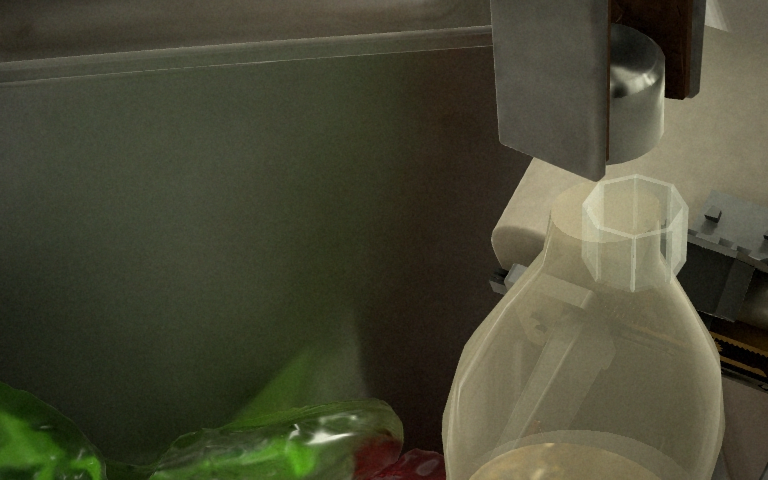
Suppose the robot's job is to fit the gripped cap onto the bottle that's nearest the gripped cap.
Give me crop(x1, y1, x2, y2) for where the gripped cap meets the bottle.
crop(458, 40, 768, 350)
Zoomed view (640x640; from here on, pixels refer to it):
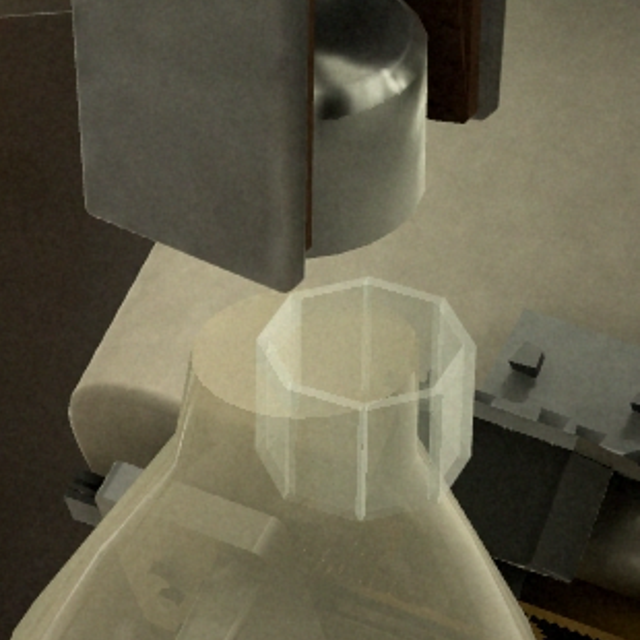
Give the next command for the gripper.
Move the gripped cap 9 mm right. Then slide it straight on.
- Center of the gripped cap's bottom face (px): [289, 178]
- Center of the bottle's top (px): [366, 341]
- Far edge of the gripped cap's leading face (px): [292, 101]
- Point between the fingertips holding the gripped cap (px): [294, 154]
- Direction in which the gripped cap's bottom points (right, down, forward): [0.06, 0.78, 0.62]
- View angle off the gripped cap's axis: 54°
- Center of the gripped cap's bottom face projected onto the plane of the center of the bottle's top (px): [287, 337]
